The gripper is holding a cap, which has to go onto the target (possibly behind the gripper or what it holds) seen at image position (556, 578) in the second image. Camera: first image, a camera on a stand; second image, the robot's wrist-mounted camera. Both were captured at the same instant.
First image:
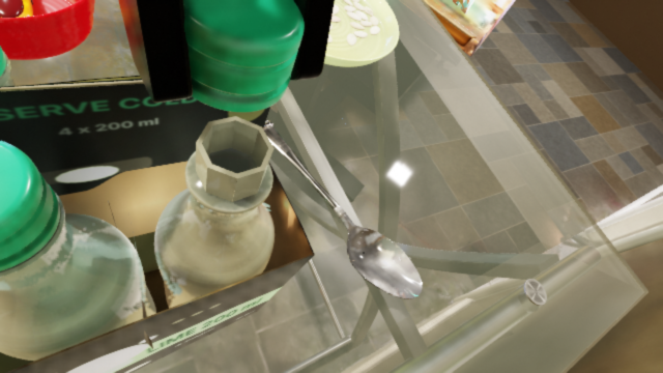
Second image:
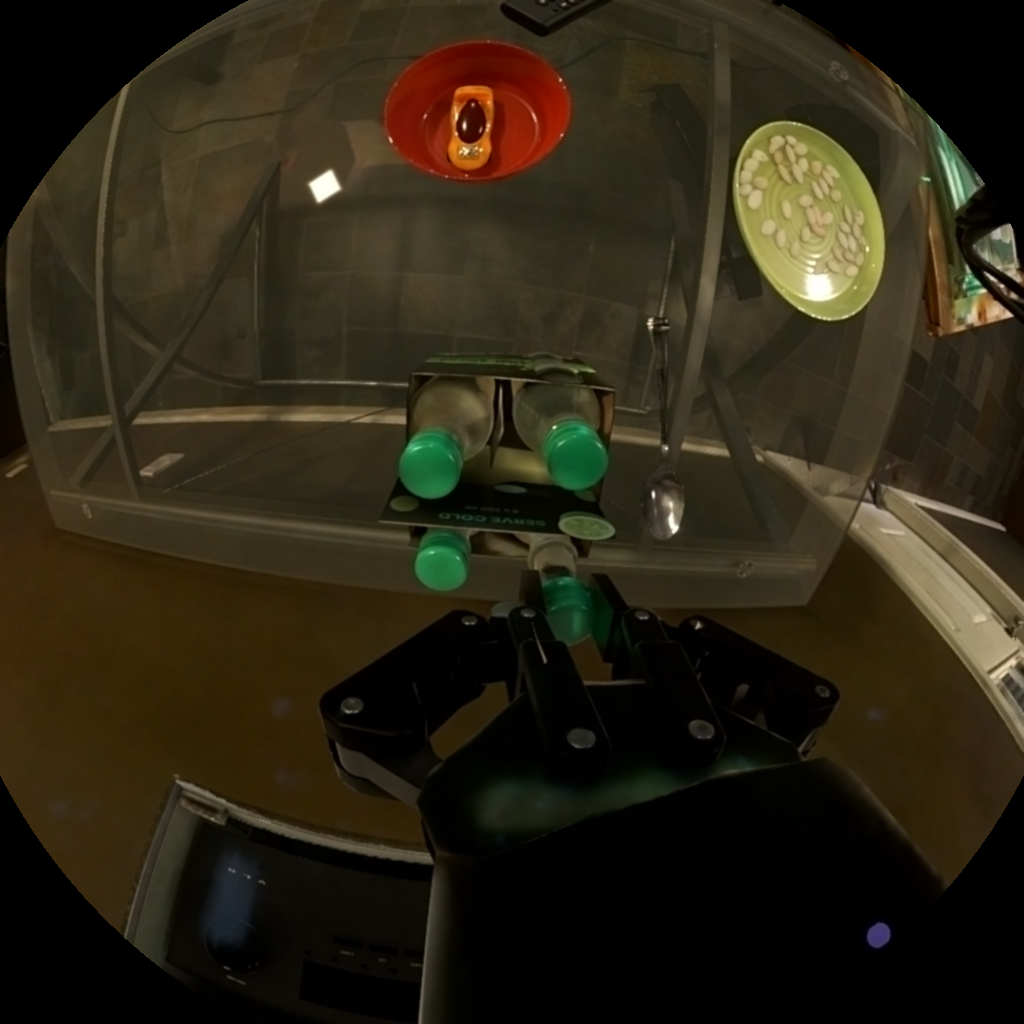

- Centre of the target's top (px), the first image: (236, 145)
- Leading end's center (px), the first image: (232, 71)
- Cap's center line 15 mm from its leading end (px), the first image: (238, 10)
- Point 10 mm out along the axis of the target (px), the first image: (240, 122)
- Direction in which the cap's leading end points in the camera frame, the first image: [-0.32, 0.51, 0.80]
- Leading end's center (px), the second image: (560, 599)
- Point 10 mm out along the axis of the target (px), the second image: (558, 592)
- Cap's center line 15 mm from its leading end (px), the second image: (565, 623)
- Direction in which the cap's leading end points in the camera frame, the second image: [-0.01, -0.48, 0.88]
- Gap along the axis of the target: 20.9 mm
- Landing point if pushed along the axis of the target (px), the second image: (555, 569)
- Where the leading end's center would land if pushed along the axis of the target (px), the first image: (224, 129)
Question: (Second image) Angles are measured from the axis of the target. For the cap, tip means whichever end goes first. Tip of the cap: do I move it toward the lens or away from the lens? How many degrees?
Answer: Toward the lens, 2°
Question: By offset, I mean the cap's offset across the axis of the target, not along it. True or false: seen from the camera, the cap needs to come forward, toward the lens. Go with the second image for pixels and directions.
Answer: False
